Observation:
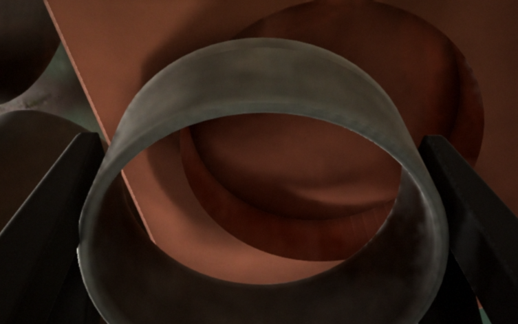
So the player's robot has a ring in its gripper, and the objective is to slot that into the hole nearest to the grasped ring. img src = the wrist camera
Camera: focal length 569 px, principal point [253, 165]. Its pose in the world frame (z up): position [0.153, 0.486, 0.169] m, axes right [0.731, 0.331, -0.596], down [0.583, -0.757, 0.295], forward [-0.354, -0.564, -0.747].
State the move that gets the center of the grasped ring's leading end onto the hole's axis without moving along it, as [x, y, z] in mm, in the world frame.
[10.0, 6.3, -8.4]

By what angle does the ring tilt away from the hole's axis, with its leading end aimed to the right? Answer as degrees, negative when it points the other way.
0

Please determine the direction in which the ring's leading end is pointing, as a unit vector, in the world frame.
[-0.61, -0.09, -0.79]

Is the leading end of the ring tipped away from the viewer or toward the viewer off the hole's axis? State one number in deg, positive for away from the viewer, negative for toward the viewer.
1

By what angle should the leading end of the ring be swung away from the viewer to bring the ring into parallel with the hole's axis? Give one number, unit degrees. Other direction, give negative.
-1

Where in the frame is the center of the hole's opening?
[330, 148]

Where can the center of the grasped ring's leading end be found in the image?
[261, 179]

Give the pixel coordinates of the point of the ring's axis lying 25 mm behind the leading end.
[262, 266]

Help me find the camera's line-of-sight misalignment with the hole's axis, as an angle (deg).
32 degrees

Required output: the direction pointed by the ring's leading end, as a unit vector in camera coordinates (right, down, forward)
[0.00, -0.52, 0.85]

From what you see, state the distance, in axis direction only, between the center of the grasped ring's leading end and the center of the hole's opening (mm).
8.8 mm

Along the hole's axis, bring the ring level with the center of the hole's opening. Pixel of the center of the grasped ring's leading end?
[260, 155]

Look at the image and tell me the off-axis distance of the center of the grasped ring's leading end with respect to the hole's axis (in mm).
14.5 mm
